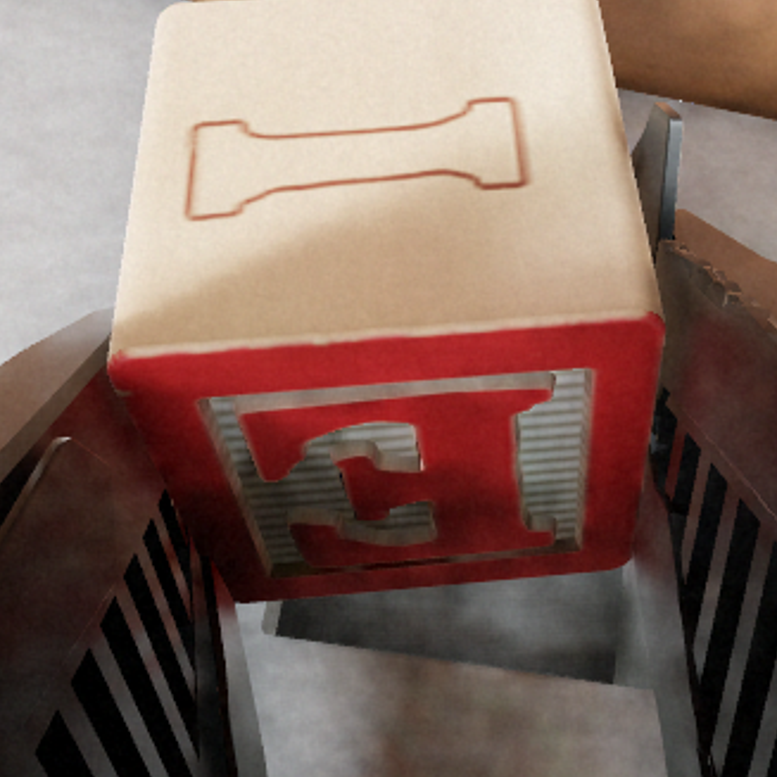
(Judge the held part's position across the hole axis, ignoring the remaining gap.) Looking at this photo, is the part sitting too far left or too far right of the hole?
It's sitting too far left.
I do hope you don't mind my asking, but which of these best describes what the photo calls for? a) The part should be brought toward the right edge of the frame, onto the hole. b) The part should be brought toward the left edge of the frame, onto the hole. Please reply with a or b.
a
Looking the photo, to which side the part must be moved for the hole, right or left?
Right
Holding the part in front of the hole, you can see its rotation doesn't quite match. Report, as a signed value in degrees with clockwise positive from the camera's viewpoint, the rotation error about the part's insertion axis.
-11.1 degrees
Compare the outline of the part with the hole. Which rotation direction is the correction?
Clockwise
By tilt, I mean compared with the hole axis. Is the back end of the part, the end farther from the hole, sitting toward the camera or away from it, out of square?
Away from it
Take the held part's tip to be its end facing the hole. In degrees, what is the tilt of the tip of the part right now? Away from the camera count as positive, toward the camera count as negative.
-9.6°
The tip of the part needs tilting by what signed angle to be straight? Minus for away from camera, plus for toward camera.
-9.6°
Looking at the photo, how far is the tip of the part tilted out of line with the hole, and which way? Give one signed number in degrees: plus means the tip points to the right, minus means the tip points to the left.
12.2°
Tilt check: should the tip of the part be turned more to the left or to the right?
left
